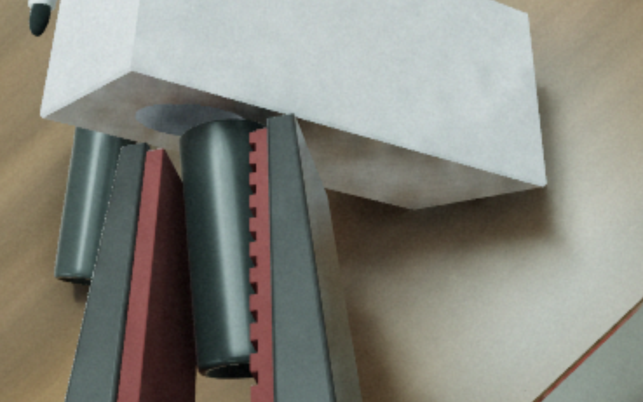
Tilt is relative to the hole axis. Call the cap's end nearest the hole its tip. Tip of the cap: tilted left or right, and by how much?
Left by 9°
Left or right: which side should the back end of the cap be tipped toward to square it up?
Left
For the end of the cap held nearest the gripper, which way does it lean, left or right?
right
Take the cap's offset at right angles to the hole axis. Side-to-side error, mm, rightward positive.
6.2 mm
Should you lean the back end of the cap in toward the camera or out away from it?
away
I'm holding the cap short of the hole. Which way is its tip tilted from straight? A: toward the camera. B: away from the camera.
B
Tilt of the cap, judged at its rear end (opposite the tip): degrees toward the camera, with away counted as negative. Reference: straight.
7°
